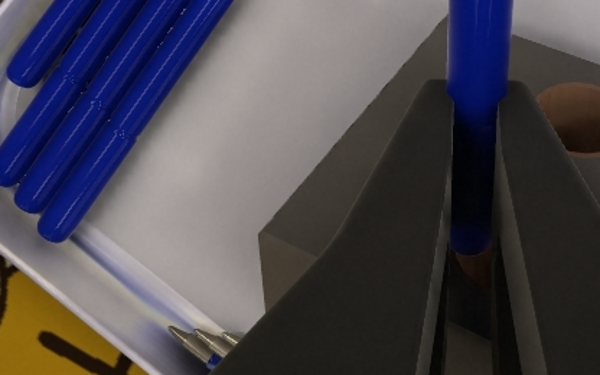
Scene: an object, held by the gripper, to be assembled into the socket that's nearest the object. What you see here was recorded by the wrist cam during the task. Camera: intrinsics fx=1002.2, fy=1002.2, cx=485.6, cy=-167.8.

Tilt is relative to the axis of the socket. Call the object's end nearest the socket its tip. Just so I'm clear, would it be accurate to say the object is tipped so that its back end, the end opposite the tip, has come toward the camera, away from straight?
Yes
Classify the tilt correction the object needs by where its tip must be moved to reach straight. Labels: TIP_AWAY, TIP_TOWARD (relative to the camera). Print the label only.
TIP_TOWARD
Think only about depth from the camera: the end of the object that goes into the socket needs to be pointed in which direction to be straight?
Toward the camera
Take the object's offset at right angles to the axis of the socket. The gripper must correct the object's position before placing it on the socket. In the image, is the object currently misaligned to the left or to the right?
To the left
